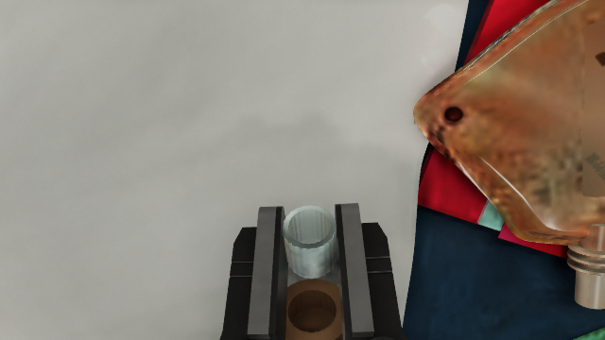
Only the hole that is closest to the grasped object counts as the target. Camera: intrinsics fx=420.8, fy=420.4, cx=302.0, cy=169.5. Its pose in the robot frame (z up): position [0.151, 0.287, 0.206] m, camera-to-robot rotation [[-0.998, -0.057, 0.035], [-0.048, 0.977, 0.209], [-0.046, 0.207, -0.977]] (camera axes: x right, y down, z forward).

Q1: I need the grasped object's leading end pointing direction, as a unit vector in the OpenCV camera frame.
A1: [0.07, 0.69, 0.72]
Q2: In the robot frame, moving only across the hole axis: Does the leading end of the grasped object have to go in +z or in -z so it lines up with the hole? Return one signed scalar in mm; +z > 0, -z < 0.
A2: 4
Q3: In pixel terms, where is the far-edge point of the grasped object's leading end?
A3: [309, 236]
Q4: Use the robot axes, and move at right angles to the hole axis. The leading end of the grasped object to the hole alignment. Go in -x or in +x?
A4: +x
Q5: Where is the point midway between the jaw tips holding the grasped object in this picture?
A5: [310, 241]
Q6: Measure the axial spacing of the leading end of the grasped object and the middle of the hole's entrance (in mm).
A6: 21
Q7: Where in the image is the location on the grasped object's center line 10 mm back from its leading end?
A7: [310, 239]
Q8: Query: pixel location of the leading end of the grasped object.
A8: [312, 257]
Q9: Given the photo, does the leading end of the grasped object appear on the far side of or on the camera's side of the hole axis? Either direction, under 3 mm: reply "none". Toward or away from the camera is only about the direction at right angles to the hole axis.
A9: Far side
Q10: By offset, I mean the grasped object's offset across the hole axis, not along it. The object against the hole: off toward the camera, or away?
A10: away
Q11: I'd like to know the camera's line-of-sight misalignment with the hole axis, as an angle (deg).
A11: 35
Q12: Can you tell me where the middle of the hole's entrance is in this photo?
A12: [311, 310]
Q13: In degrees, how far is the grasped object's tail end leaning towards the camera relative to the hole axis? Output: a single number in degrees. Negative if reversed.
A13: 10
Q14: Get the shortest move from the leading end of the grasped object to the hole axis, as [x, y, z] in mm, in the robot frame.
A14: [1.2, 2.0, 4.0]
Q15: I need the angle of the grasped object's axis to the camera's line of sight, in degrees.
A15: 32
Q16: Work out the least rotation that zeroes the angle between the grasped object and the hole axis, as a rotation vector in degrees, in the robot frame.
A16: [10, 2, 1]
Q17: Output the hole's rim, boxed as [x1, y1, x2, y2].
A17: [287, 290, 336, 332]
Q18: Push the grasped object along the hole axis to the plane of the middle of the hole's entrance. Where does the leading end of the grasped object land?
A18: [316, 298]
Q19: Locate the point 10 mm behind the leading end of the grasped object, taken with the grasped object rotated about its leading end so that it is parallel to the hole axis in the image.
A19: [309, 234]
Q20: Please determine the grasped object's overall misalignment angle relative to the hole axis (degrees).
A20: 10
